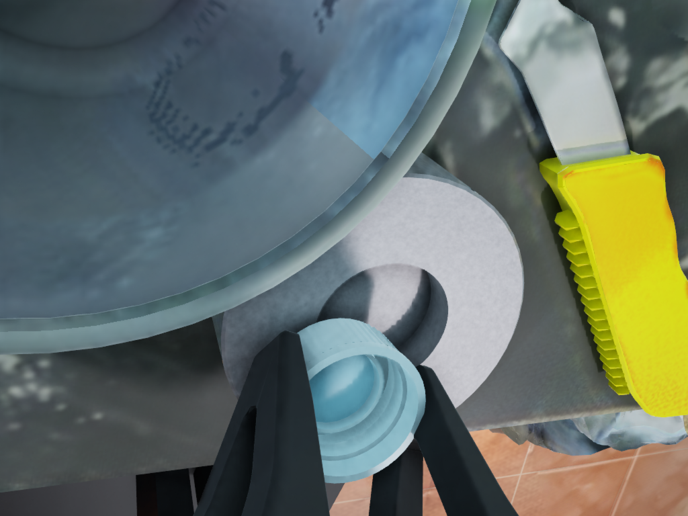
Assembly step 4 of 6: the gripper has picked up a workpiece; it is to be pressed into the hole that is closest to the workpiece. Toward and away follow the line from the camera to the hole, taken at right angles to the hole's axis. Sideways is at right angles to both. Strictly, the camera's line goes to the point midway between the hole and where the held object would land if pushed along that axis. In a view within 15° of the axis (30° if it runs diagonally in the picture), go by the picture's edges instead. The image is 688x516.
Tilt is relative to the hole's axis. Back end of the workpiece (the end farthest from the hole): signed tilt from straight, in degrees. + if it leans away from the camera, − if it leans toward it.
-5°
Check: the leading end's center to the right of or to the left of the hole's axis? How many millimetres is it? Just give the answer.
left, 16.0 mm
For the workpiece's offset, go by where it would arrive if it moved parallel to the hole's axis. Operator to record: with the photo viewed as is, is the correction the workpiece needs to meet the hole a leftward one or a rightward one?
Rightward
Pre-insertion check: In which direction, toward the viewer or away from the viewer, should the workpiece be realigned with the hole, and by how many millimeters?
Toward the viewer, 2.5 mm
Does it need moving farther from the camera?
No.
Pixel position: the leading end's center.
[329, 378]
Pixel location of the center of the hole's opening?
[383, 326]
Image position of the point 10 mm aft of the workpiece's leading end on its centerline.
[345, 401]
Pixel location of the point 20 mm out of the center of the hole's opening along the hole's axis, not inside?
[418, 380]
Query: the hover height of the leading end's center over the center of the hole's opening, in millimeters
3.2 mm
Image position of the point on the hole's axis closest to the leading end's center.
[388, 334]
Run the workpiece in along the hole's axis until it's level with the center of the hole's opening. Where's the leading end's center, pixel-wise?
[325, 369]
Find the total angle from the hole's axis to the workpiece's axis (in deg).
7°
